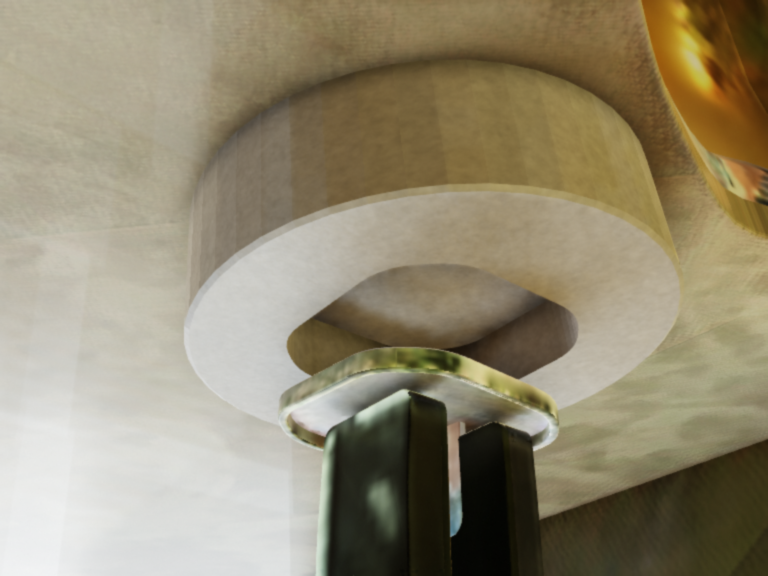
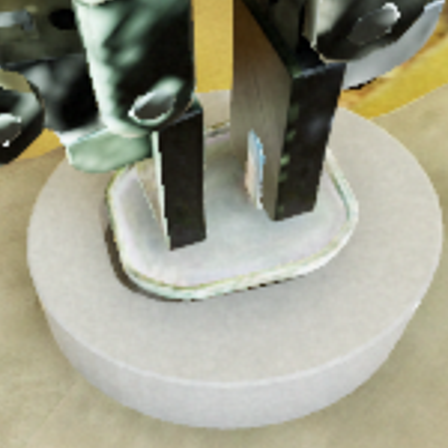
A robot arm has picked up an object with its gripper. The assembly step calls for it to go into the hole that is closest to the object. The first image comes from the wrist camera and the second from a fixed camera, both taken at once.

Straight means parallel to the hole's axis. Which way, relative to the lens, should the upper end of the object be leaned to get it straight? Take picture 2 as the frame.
Away from the lens
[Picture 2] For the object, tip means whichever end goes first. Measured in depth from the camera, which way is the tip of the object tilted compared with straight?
Away from the camera
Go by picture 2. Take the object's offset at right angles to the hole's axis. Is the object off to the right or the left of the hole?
It's off to the right.
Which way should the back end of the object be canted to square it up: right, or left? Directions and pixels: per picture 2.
It should be canted right.
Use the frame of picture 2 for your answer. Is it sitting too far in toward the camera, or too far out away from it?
Too far in toward the camera
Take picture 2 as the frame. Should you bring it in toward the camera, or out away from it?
Out away from it
